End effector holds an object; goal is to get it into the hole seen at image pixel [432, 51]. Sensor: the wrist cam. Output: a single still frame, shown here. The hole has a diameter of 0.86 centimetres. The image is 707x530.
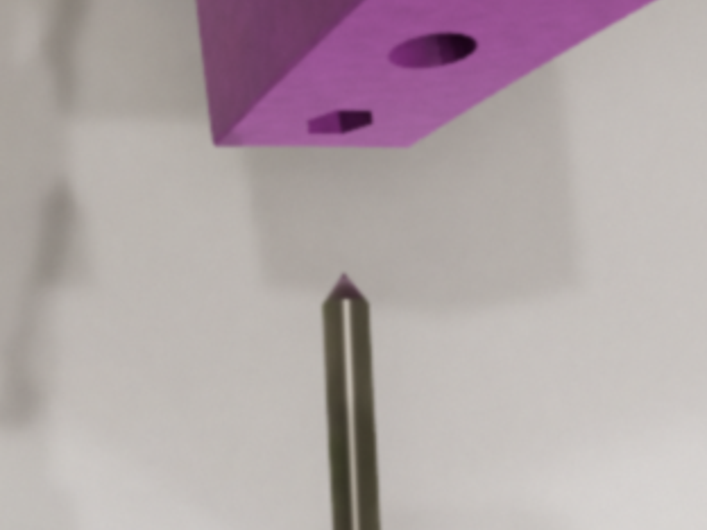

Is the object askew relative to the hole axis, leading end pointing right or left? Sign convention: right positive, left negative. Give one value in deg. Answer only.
5
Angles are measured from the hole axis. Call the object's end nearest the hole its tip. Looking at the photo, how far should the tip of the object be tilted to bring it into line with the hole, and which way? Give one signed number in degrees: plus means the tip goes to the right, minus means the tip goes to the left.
-5°
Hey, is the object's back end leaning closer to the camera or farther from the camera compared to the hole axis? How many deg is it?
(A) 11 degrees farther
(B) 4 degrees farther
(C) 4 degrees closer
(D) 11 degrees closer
C
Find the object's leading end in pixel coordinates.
[343, 272]
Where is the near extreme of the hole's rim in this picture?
[432, 33]
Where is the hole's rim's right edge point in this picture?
[477, 45]
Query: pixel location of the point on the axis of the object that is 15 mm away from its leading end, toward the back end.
[351, 428]
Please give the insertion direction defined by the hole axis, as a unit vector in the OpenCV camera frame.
[-0.15, -0.99, -0.06]
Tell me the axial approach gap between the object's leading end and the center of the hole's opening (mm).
20
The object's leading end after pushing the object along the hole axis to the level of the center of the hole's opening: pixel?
[314, 77]
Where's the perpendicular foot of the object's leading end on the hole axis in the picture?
[466, 249]
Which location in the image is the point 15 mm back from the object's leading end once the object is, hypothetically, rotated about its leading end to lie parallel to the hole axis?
[367, 427]
